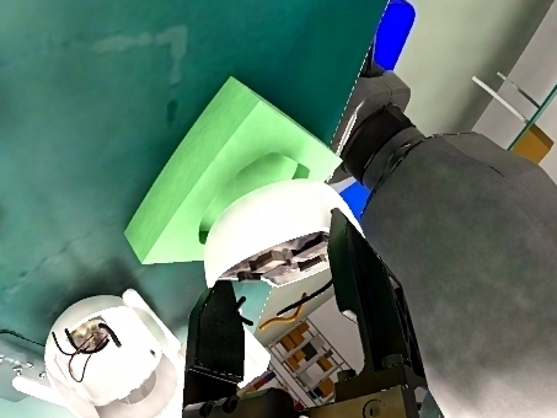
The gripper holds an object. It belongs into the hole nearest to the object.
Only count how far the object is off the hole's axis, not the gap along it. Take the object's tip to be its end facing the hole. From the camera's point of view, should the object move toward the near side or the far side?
Toward the far side.

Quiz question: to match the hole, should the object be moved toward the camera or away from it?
Away from it

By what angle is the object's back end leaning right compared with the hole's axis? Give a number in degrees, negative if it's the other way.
-20

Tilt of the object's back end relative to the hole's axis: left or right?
left
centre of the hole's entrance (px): (257, 204)
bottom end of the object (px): (273, 212)
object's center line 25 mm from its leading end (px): (290, 257)
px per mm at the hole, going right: 1.7
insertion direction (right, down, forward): [-0.63, -0.71, 0.30]

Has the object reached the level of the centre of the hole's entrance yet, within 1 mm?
no
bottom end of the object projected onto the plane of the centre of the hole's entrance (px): (248, 184)
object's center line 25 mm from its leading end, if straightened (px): (306, 248)
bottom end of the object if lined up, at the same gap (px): (280, 229)
